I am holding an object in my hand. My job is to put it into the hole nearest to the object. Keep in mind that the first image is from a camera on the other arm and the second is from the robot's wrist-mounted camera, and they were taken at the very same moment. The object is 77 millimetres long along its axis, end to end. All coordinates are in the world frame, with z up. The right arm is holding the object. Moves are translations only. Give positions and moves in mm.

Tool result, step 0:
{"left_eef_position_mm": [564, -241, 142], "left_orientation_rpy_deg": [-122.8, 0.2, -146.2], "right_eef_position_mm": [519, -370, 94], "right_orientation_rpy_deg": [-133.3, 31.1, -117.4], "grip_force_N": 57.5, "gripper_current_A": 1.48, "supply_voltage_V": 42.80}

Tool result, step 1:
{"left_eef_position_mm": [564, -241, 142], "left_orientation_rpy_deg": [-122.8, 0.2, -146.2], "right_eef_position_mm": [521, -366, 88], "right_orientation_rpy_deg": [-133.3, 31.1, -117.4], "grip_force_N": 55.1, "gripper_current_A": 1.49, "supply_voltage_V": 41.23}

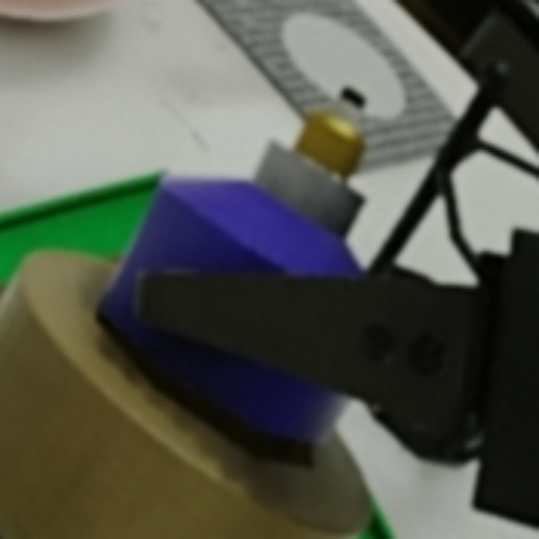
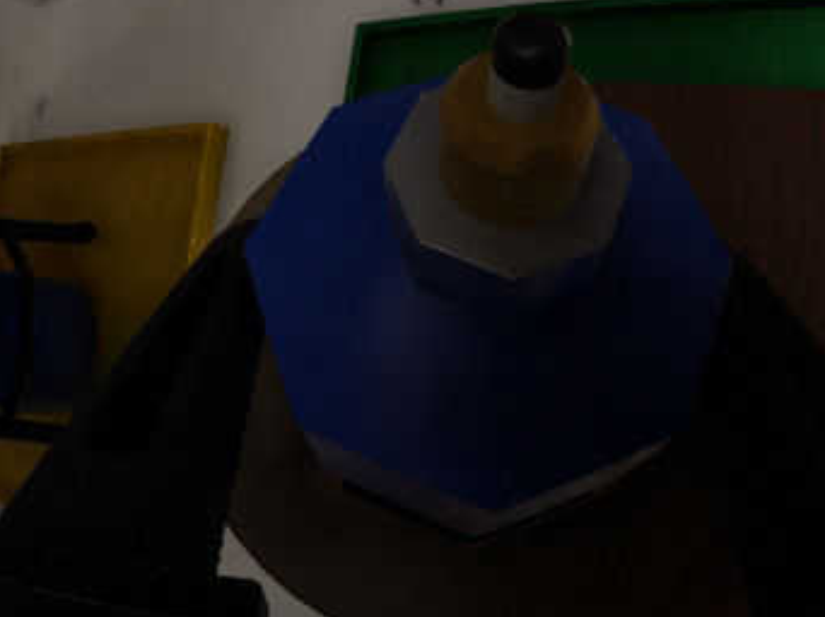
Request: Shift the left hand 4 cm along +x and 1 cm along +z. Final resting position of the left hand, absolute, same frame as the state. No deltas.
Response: [604, -241, 152]
